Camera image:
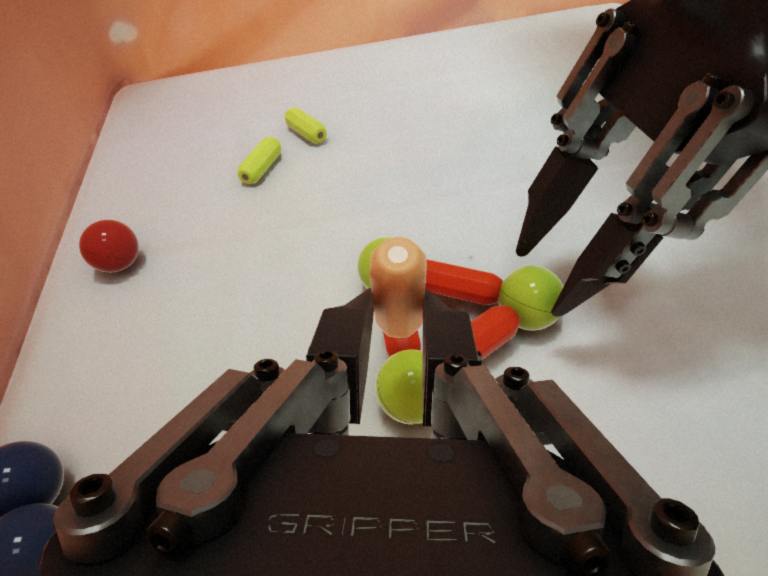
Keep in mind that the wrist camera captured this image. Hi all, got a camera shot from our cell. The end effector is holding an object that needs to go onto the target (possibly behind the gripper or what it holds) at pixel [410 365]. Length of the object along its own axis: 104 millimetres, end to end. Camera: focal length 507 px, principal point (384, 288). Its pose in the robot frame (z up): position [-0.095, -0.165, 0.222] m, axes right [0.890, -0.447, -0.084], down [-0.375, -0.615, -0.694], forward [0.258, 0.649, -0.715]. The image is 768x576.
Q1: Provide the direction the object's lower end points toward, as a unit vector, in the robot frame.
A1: [0.09, 0.27, -0.96]
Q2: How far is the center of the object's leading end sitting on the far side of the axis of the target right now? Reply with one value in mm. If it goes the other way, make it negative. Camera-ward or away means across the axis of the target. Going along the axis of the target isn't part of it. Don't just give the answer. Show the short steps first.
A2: Lower end at (400, 346), target at (410, 365)
Gap along the axis ≈ 10.7 mm
Pushed straight on, it lands at (401, 361)
Its miss has a component of 4.4 px away from the camera
Scale that way ≈ 1.83 px/mm
Offset = 4.4 / 1.83 = 2.4 mm
Answer: 2.4
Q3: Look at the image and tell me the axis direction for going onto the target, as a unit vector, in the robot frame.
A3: [0.00, 0.00, -1.00]
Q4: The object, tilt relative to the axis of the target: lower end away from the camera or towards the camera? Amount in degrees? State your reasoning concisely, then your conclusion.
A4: If it were straight, the object would be seen about 38° from end-on
It's seen about 21° from end-on
Its back end leans 38 - 21 = 17° towards the camera, so its lower end points away from the camera
Answer: away, 17 degrees
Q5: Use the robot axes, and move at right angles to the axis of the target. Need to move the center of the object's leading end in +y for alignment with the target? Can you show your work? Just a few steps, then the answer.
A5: Move right ≈ 3.7 mm, along [0.91, -0.41, 0.00]
Move away from the camera ≈ -2.4 mm, along [0.41, 0.91, 0.00]
y: 3.7 × -0.41 + -2.4 × 0.91 = -3.7 mm
Answer: no
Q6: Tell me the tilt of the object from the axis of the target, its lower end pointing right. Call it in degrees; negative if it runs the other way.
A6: -2
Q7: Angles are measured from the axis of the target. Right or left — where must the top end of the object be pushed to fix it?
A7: It must be pushed to the left.
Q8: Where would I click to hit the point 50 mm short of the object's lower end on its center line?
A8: (398, 295)
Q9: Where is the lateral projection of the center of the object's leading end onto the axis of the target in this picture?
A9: (409, 350)
